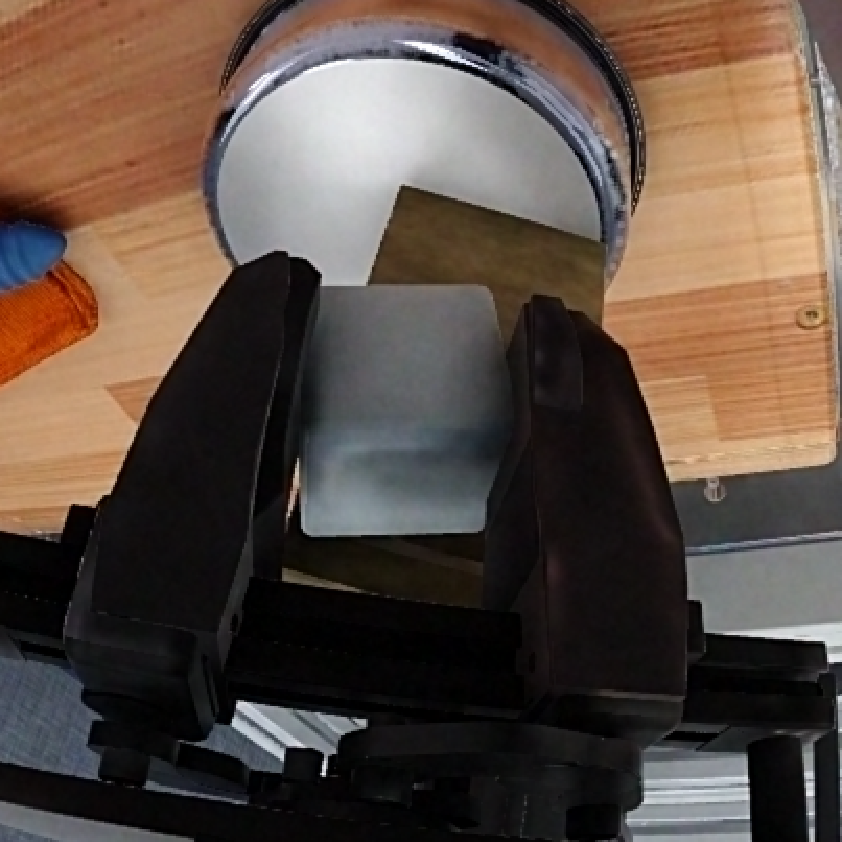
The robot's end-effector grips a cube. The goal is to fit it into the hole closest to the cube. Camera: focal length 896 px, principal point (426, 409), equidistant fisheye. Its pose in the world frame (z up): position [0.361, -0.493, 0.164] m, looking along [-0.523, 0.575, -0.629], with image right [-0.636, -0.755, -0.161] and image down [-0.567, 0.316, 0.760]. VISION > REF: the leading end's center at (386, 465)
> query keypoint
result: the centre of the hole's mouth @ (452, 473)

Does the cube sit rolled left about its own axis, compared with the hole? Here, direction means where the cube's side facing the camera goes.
no
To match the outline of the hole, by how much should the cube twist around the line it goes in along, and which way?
Clockwise, 17°.
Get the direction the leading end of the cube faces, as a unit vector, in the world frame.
[-0.67, 0.74, -0.02]
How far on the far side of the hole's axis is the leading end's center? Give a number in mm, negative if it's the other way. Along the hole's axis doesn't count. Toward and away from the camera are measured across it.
-5
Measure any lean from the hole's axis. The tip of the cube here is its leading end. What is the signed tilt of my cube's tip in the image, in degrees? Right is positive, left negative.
5°
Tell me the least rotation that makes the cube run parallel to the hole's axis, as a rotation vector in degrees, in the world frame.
[1, 1, -5]
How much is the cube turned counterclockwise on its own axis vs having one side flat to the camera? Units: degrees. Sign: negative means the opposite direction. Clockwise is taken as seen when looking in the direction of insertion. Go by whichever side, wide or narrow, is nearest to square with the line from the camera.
13
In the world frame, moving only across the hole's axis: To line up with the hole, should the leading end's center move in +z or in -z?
-z
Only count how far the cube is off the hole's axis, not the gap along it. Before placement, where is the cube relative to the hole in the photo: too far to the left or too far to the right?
It's too far to the left.
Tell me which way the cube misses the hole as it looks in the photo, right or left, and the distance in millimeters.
Left, 9 millimeters
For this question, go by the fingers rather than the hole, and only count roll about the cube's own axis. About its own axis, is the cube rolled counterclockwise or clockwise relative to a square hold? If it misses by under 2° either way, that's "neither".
counterclockwise
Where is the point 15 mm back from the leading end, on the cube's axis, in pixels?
(396, 399)
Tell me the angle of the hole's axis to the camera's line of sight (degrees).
36
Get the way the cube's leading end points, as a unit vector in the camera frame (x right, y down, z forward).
[-0.13, 0.60, 0.79]
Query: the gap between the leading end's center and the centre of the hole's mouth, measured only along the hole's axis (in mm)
2
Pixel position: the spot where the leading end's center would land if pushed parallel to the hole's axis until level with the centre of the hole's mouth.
(383, 473)
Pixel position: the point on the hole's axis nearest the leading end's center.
(456, 464)
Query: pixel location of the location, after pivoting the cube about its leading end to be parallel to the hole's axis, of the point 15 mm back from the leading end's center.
(407, 400)
